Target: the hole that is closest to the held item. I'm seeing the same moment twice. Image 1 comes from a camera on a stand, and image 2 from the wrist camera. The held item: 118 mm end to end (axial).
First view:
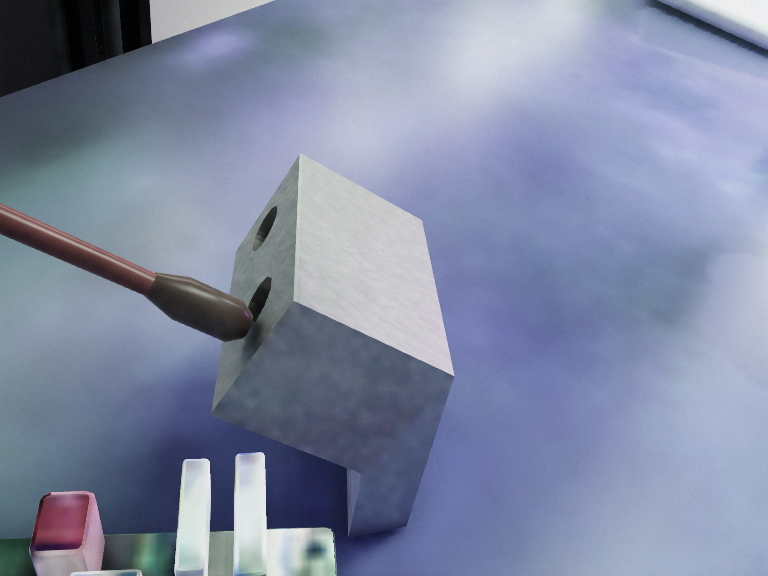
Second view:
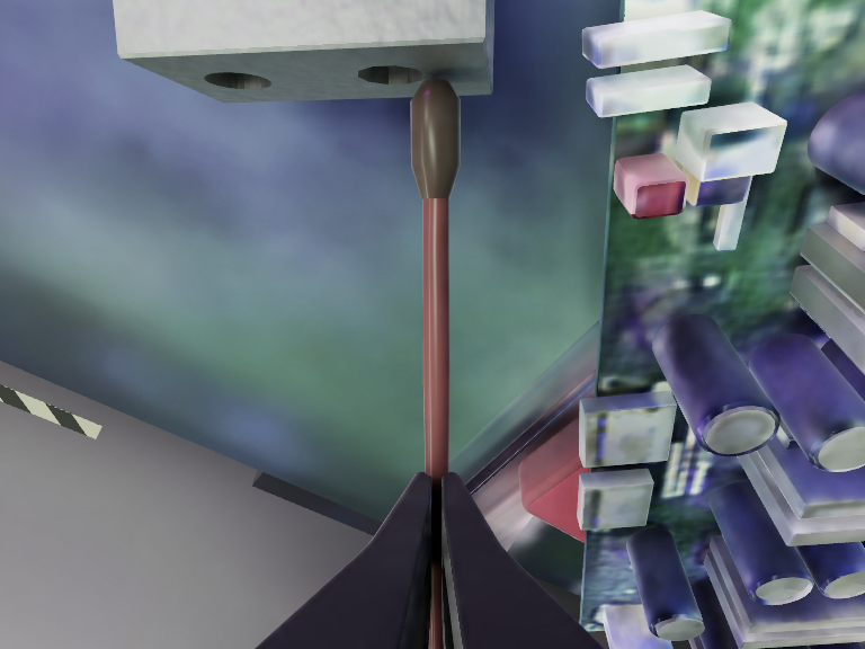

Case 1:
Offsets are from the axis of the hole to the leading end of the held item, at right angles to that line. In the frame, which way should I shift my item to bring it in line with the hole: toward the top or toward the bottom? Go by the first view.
top
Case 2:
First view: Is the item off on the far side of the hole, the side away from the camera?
No
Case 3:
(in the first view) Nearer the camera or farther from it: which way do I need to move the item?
Farther from it.
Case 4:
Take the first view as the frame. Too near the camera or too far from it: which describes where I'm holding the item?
Too near the camera.
